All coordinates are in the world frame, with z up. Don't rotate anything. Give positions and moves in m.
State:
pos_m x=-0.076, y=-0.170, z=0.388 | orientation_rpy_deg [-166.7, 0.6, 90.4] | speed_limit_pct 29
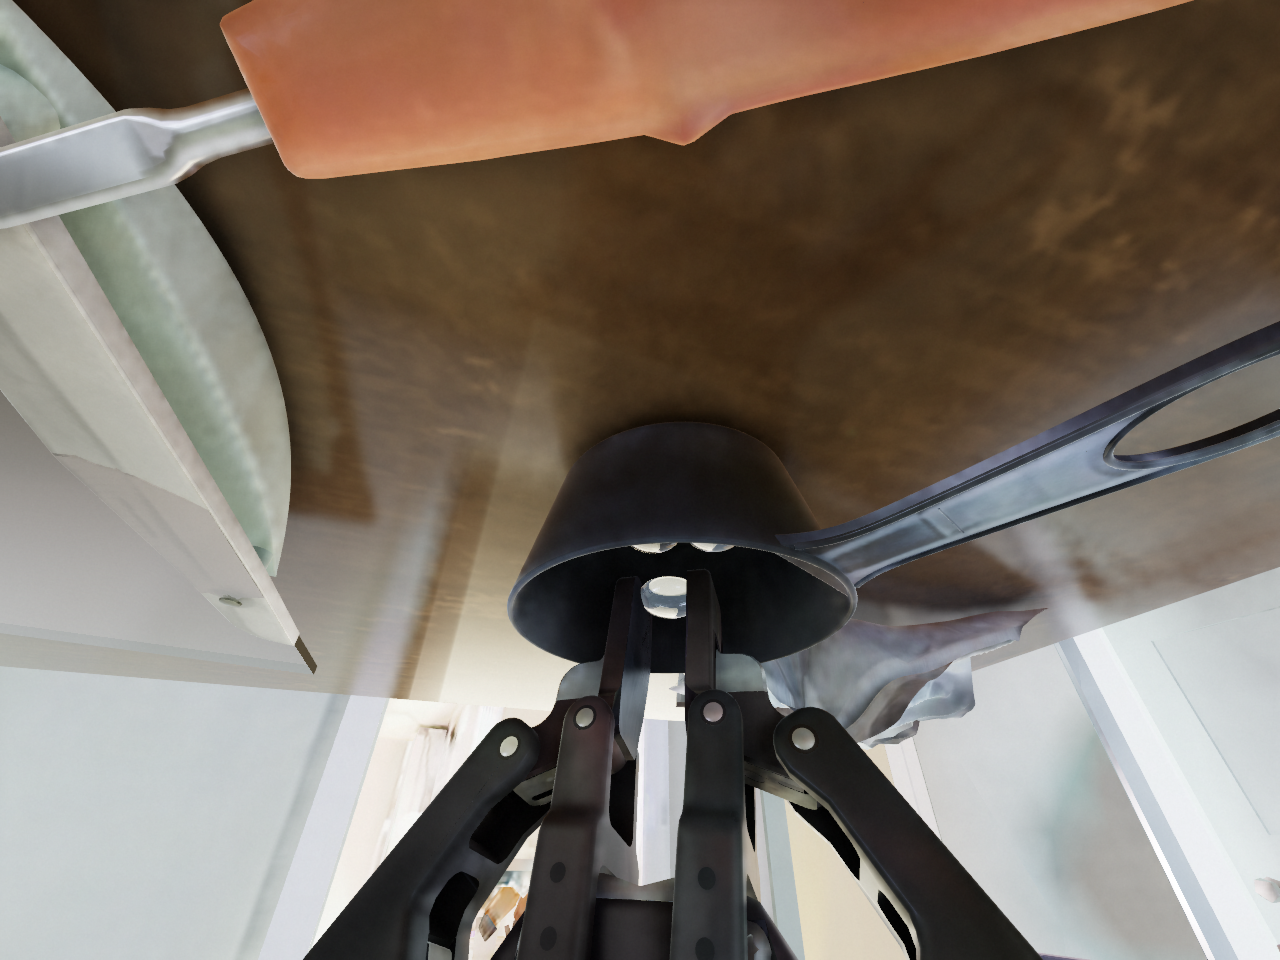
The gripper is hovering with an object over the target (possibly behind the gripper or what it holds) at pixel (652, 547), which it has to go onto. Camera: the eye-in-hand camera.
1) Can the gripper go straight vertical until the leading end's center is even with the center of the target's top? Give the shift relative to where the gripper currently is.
x=0.000, y=0.000, z=-0.013
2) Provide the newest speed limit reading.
29%
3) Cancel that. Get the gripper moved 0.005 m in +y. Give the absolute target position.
x=-0.076, y=-0.165, z=0.388
